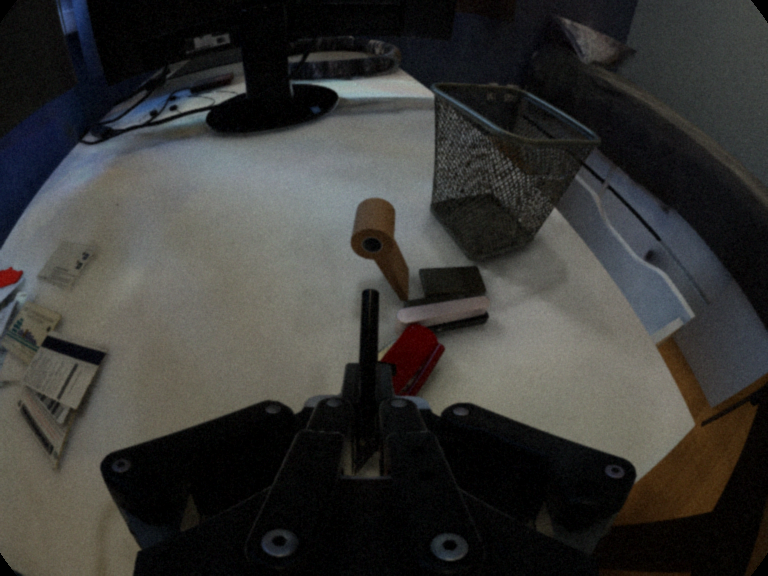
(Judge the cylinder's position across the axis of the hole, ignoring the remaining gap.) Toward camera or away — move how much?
6 mm toward the camera.
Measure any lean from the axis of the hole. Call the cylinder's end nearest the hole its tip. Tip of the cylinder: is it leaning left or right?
Left.
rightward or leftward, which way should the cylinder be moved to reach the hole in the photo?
leftward
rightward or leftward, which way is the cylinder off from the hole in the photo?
rightward
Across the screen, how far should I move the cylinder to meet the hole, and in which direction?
2 mm to the left
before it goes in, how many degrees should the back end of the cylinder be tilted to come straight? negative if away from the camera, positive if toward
+11°
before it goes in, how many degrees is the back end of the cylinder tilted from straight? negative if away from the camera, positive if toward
-11°
